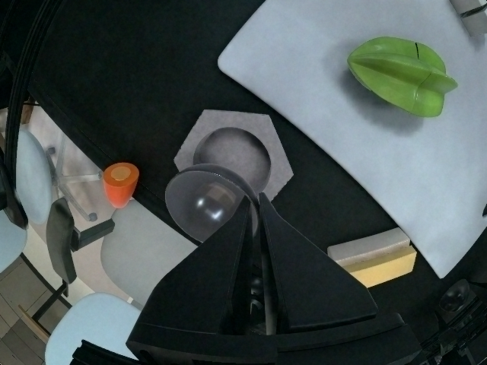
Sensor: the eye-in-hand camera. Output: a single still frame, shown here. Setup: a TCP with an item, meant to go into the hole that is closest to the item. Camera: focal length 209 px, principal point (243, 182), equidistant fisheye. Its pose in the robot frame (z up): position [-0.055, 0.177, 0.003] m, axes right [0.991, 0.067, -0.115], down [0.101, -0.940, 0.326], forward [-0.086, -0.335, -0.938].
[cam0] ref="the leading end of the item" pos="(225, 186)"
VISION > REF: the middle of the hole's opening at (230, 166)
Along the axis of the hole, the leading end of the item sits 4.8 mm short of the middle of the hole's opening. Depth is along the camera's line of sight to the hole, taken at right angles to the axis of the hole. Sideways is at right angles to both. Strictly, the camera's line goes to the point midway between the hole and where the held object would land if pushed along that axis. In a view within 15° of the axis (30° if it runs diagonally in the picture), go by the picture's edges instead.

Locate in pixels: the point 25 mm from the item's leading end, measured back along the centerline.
(209, 213)
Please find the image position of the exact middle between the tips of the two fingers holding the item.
(256, 203)
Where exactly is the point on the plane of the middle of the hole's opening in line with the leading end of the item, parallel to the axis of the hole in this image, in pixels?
(227, 183)
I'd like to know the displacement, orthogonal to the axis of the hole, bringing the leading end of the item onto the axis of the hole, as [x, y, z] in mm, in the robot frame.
[1.9, 10.8, 0.0]
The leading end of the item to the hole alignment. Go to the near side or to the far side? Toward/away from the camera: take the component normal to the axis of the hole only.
Near side
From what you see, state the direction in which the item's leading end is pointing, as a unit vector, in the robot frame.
[0.13, 0.25, -0.96]
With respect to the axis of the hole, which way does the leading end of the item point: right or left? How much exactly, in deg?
0°
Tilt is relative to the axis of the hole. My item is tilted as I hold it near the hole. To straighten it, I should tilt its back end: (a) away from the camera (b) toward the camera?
b
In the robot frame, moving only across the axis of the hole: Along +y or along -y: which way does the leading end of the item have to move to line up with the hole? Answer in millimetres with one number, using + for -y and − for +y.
-11
